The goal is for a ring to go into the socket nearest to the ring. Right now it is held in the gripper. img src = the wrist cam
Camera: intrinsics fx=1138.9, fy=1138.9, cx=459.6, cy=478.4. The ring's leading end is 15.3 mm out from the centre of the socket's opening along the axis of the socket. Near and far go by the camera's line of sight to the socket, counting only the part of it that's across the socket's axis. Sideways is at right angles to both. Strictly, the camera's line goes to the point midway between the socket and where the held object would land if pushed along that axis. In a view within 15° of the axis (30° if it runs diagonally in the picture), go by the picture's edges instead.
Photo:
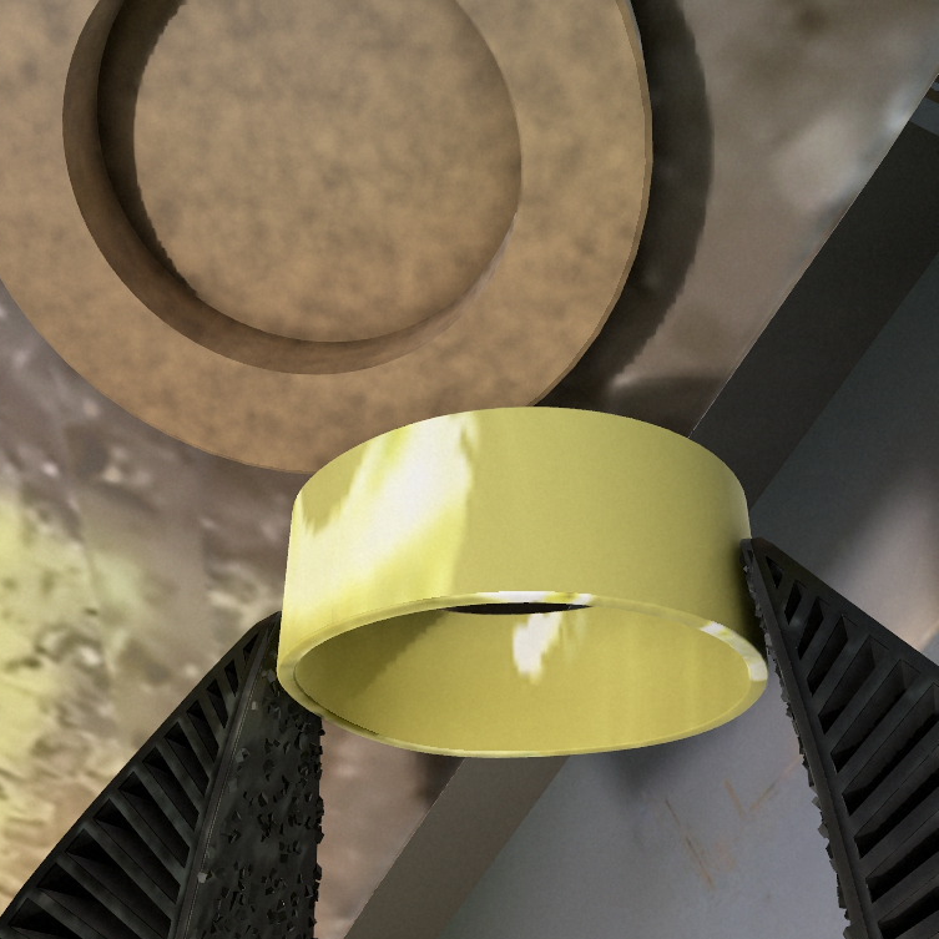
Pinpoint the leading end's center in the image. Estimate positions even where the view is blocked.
(517, 525)
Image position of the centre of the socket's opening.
(289, 167)
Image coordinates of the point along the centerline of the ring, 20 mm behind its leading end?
(520, 689)
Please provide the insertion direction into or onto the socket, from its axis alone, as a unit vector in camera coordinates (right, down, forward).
[0.11, -0.51, 0.86]
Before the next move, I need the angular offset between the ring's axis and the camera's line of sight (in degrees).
61 deg
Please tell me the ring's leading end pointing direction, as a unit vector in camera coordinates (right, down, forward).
[0.01, -0.86, 0.52]
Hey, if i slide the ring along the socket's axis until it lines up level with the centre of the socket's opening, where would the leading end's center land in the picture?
(525, 461)
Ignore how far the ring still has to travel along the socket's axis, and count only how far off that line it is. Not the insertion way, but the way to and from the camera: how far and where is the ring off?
24.8 mm too far from the camera
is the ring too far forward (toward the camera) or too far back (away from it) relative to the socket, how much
too far back, 24.8 mm
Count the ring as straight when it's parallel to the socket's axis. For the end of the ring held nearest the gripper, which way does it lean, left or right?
right
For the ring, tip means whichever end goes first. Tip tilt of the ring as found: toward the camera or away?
As found, the tip is tilted 25° toward the camera.
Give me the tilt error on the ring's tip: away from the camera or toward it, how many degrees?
Toward the camera, 25°
